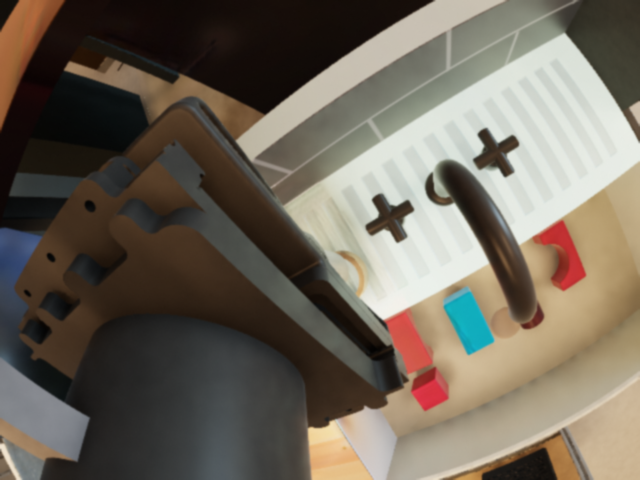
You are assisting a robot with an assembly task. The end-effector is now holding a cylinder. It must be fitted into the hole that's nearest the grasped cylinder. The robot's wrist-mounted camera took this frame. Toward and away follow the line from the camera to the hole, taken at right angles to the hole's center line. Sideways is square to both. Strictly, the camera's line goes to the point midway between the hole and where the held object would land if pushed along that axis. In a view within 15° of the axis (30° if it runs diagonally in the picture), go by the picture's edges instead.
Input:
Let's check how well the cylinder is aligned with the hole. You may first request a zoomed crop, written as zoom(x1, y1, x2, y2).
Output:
zoom(250, 200, 360, 310)
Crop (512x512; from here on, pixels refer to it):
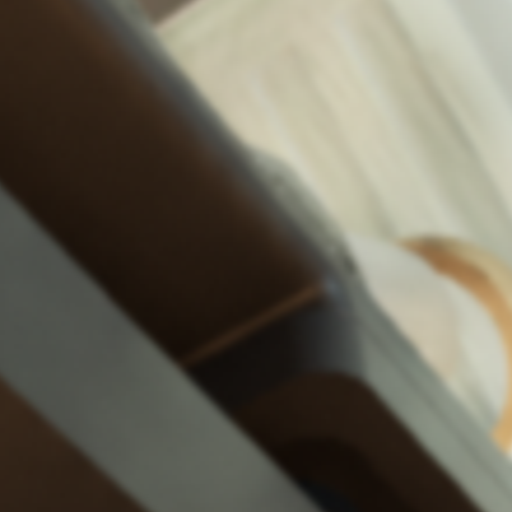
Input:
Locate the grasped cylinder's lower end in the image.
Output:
(367, 337)
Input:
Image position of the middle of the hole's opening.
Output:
(405, 372)
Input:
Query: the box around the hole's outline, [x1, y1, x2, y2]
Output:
[306, 267, 508, 475]
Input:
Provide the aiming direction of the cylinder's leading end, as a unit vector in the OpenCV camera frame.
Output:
[0.35, 0.11, 0.93]
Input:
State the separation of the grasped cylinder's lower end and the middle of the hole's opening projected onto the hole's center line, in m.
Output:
0.007 m
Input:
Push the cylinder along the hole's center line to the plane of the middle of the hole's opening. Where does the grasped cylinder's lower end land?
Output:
(382, 330)
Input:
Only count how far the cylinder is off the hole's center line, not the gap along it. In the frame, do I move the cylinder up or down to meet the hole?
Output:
down
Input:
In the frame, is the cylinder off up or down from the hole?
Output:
up
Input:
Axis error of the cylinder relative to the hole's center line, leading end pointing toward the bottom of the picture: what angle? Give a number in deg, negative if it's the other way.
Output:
8
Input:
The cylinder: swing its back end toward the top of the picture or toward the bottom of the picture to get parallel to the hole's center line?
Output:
down
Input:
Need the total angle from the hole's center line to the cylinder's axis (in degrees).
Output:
9°
